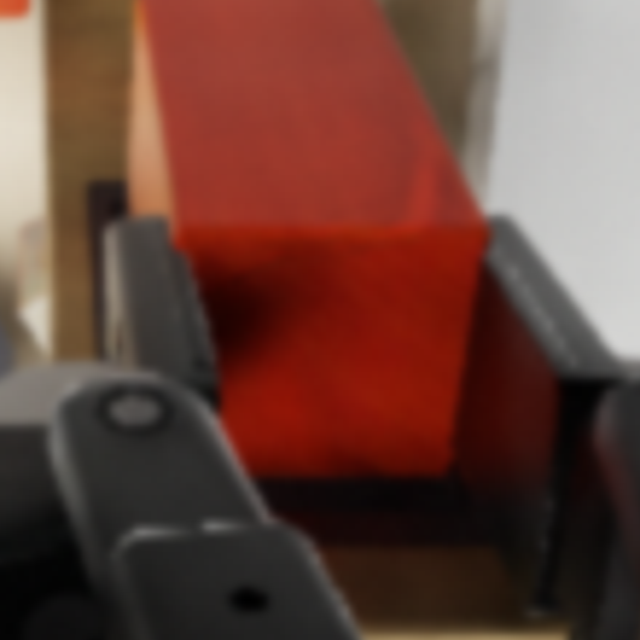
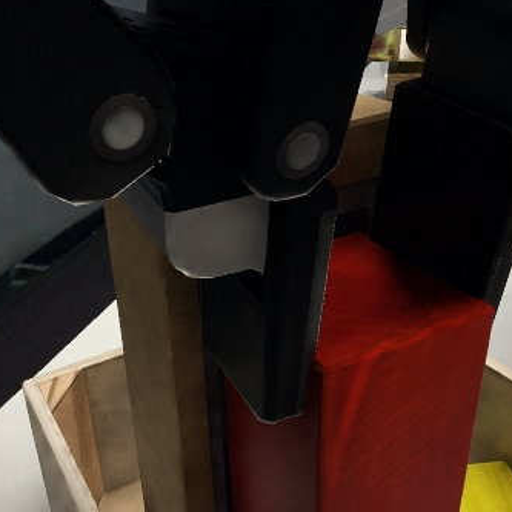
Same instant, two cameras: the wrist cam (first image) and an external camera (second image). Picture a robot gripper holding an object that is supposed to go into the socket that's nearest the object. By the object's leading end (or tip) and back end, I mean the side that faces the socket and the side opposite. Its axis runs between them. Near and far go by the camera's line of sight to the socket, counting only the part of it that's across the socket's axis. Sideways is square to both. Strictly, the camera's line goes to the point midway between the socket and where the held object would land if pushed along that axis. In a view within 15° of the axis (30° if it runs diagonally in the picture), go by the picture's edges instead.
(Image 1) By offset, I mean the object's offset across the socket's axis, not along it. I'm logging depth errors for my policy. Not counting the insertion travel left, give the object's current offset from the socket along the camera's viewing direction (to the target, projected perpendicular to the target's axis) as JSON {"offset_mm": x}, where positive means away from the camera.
{"offset_mm": 1.8}
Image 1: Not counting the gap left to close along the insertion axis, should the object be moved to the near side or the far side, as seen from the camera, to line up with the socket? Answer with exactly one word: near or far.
near
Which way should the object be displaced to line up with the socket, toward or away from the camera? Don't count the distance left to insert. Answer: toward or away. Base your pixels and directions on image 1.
toward
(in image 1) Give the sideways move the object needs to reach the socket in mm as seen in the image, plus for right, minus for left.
-0.8 mm
